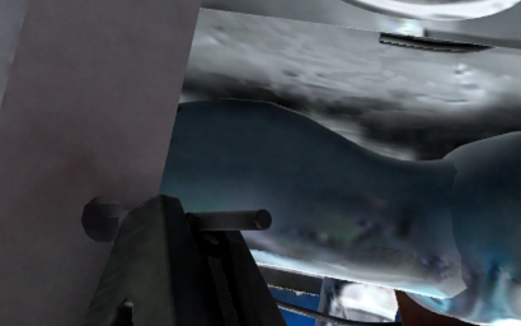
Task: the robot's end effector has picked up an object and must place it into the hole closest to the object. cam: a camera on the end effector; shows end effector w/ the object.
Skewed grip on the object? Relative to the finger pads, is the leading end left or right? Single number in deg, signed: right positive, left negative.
0
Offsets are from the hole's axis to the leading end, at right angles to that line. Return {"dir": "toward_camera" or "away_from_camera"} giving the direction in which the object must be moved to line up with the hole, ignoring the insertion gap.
{"dir": "toward_camera"}
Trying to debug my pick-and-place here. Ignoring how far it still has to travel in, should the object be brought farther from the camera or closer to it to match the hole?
Closer
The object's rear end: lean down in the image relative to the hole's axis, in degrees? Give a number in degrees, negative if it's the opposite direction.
-1
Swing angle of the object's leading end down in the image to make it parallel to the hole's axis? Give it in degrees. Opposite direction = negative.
-1
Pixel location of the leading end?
(128, 223)
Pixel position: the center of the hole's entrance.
(103, 219)
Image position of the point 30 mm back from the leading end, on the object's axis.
(233, 220)
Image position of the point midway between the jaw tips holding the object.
(177, 224)
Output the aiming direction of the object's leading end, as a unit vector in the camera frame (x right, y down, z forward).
[-0.46, 0.11, 0.88]
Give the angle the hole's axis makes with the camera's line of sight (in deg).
24°
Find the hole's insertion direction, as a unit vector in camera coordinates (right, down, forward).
[-0.46, 0.09, 0.89]
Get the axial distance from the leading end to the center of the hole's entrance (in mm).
1.1 mm
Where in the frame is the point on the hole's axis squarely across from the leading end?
(106, 219)
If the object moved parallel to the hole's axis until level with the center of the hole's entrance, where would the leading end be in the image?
(125, 222)
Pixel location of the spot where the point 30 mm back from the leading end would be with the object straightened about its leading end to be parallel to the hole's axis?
(232, 225)
